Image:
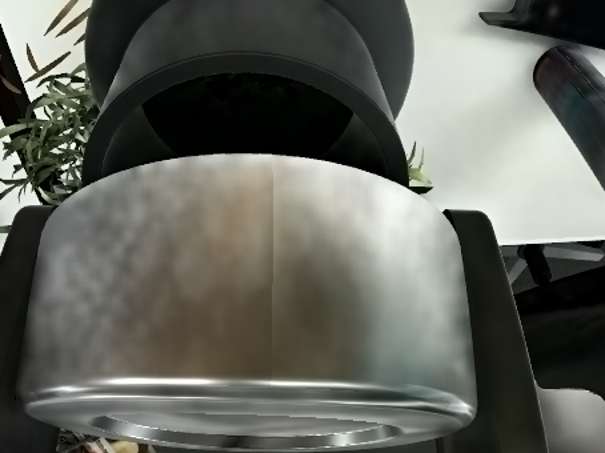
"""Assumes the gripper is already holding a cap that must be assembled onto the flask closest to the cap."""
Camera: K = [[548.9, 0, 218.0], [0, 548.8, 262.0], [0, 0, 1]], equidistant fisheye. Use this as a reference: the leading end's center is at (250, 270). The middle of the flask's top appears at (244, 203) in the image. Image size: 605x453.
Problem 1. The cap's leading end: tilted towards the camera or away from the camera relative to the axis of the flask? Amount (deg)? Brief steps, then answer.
If it were straight, the cap would be seen about 48° from end-on
It's seen about 67° from end-on
Its tail end leans 67 - 48 = 19° away from the camera, so its leading end points towards the camera
Answer: 19 deg towards
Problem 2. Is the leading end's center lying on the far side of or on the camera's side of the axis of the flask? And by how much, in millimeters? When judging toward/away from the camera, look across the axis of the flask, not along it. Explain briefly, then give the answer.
Leading end at (250, 270), flask at (244, 203)
Gap along the axis ≈ 10.5 mm
Pushed straight on, it lands at (251, 219)
Its miss has a component of 15.1 px away from the camera
Scale that way ≈ 4.94 px/mm
Offset = 15.1 / 4.94 = 3.1 mm
Answer: 3.1 mm to the far side
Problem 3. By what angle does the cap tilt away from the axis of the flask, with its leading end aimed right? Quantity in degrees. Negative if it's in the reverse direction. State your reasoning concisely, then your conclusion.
Leading end at (250, 270)
20 mm back along its center line: (245, 415)
If it were straight, that would be at (245, 399)
The difference has a component of 1.1 px right
At about 8.22 px/mm, that's 1.1 / 8.22 = 0.1 mm
Its tail end leans asin(0.1 / 20) = 0° that way
Answer: 0
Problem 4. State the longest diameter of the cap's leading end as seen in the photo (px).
416
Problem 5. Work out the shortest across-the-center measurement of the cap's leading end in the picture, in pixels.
181
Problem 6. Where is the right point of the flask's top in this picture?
(407, 211)
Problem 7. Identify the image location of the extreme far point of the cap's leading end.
(246, 330)
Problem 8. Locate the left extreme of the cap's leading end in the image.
(51, 264)
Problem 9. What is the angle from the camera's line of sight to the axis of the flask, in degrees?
41
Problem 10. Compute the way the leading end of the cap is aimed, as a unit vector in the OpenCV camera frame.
[0.05, -0.91, 0.40]
